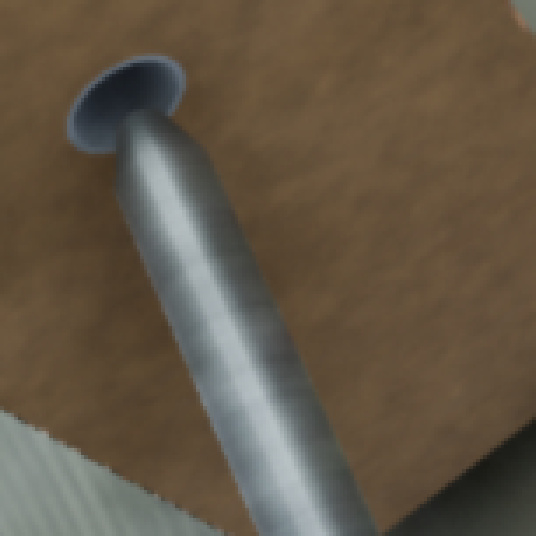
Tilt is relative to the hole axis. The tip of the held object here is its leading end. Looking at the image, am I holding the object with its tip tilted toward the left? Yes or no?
No
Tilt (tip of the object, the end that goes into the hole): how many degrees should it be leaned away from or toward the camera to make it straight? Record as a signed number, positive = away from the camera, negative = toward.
5°
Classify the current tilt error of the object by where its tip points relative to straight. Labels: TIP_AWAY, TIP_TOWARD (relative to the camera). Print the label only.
TIP_TOWARD
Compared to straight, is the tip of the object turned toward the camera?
Yes
